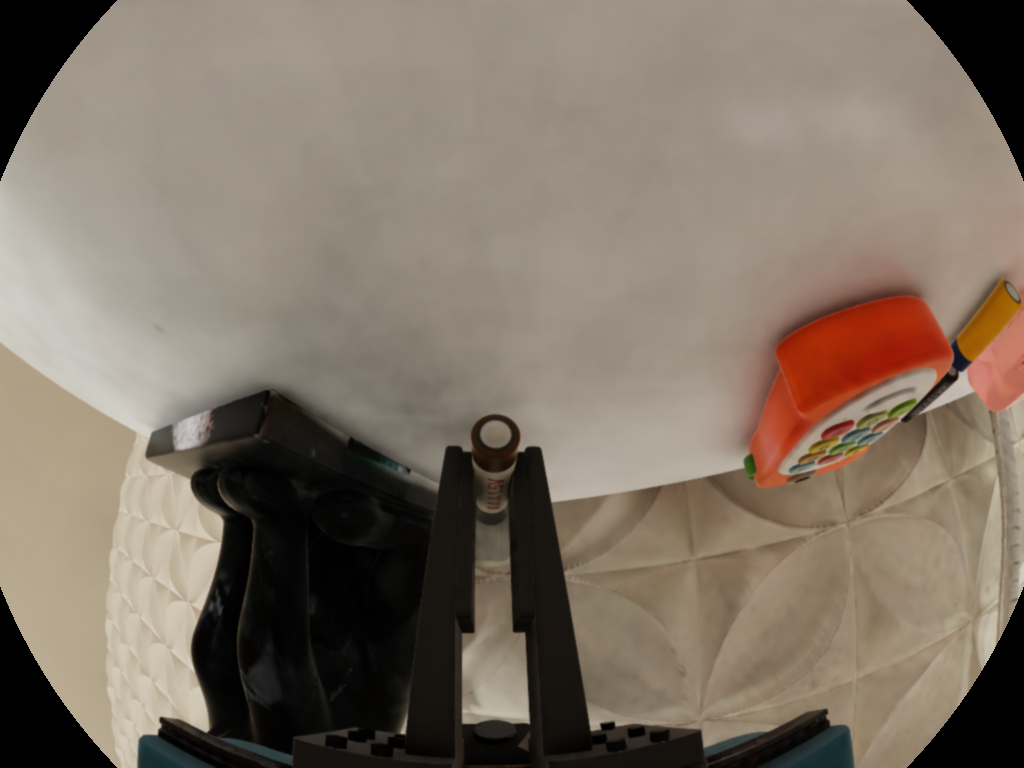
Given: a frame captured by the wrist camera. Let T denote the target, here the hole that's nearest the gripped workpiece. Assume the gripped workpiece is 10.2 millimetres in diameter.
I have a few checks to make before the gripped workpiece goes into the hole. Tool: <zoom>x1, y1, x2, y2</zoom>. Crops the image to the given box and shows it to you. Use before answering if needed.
<zoom>440, 440, 540, 540</zoom>
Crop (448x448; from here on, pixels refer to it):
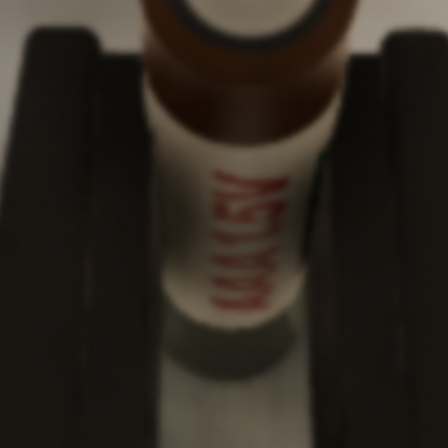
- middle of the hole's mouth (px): [227, 305]
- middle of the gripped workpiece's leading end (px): [231, 259]
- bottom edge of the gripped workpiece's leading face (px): [230, 330]
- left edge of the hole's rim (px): [148, 303]
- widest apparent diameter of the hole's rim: 157 px
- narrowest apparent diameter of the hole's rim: 150 px
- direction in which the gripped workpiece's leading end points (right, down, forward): [-0.07, 0.57, 0.82]
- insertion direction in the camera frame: [-0.05, 0.50, 0.86]

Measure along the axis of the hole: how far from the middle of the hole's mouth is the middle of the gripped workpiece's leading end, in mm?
Can't tell exactly when looking along the axis: probably 5 to 18 mm. A side view would settle it.
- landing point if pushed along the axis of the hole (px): [231, 283]
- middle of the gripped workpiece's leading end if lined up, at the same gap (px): [227, 283]

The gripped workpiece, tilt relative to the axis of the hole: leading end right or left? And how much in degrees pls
left, 1 deg

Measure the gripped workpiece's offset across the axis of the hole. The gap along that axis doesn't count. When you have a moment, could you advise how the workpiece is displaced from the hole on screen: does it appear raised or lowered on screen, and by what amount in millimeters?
Raised, 1.7 mm

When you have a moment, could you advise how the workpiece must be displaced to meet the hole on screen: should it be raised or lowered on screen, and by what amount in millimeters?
Lowered, 1.7 mm

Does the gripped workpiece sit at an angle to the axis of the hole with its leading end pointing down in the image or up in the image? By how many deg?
down, 4 deg

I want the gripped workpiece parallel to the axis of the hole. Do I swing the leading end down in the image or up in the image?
up

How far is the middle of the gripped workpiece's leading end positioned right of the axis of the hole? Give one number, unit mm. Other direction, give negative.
0.3
